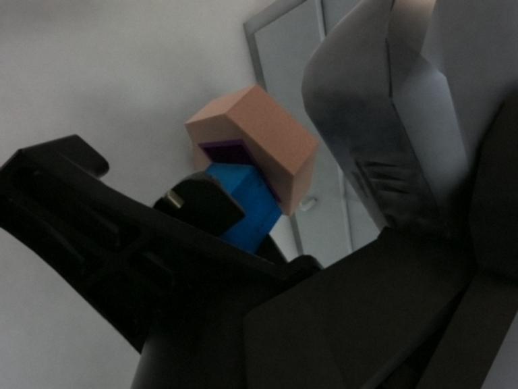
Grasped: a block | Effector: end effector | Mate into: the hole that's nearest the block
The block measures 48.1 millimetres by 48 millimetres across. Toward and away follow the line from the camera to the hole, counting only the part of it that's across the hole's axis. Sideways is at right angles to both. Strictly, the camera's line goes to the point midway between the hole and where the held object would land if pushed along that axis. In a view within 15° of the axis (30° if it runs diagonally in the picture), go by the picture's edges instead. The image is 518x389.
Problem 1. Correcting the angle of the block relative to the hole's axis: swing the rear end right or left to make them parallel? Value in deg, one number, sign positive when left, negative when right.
+1

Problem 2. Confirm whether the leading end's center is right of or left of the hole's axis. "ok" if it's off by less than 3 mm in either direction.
right

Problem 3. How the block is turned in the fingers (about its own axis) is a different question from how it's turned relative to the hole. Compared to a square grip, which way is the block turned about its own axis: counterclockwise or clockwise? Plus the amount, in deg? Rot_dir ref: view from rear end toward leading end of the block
14° clockwise

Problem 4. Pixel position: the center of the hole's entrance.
[238, 172]

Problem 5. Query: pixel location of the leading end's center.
[247, 187]

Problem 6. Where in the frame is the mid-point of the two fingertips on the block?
[232, 212]

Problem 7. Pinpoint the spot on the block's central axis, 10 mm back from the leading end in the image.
[239, 196]

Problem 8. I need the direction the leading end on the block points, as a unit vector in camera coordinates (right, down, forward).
[0.55, -0.72, 0.41]

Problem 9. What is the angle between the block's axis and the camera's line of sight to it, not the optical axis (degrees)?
66

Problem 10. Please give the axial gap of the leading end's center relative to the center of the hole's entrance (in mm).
3.1

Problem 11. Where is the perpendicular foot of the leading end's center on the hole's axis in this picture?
[236, 175]

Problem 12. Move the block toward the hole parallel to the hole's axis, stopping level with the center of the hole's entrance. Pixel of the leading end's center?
[249, 184]

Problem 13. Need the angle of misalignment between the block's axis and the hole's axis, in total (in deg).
1
